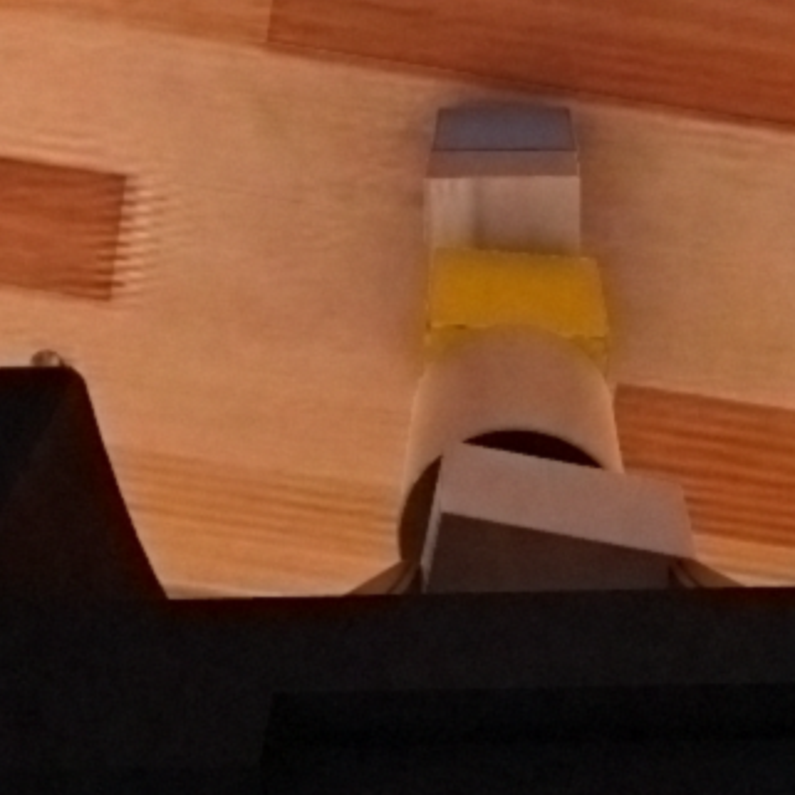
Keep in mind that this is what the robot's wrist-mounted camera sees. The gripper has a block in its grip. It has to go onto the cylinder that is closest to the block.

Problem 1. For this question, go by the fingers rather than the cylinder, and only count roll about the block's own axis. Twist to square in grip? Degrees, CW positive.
-13°
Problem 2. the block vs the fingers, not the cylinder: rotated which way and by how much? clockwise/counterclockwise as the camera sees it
clockwise, 13°
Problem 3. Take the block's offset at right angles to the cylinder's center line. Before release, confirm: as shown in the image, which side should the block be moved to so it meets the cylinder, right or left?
Left
